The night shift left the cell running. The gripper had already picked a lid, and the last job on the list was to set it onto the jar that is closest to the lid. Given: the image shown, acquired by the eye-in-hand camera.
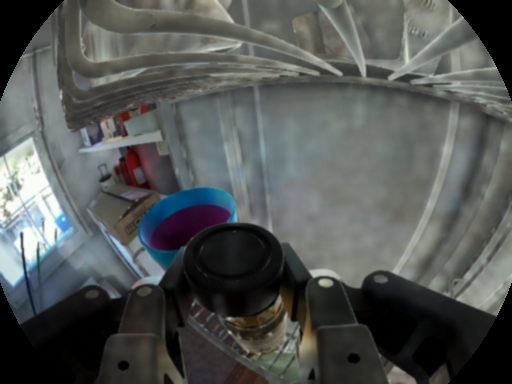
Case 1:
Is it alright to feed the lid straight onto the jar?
No. Tilt the lid's top 7° to the left and 3° toward the viewer, pivoting on its leading end. Shift the lid 3.2 mm to the right. Then guide it straight on.
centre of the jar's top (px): [244, 284]
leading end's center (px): [235, 278]
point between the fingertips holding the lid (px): [235, 261]
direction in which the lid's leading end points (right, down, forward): [0.01, 0.90, 0.44]
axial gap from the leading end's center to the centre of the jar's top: 7.0 mm
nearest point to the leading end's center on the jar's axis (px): [242, 277]
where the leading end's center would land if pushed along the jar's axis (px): [238, 285]
